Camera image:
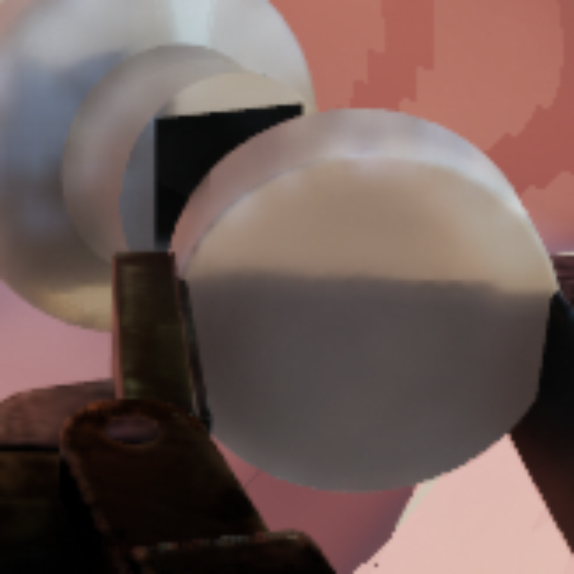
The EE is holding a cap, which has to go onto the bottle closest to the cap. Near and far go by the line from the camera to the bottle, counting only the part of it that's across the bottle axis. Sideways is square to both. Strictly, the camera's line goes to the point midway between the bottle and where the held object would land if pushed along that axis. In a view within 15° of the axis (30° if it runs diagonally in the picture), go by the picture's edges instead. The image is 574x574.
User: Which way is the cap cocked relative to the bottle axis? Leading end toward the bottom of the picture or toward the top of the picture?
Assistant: up
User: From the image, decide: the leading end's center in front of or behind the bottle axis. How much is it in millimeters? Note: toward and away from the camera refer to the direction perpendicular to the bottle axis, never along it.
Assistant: in front, 2.7 mm
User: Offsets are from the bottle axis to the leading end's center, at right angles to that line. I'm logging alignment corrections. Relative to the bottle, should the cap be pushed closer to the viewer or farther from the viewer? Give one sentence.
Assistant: It should be pushed farther from the viewer.
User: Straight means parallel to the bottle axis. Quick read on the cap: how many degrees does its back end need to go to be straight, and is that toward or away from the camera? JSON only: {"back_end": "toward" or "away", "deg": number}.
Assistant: {"back_end": "away", "deg": 19}
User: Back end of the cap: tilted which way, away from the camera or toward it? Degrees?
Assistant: Toward the camera, 19°
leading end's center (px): (348, 277)
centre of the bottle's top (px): (230, 190)
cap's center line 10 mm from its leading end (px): (360, 321)
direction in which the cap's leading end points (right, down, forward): [0.08, -0.39, 0.92]
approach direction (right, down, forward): [-0.36, -0.23, 0.90]
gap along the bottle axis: 32.6 mm
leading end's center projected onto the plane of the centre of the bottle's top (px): (204, 202)
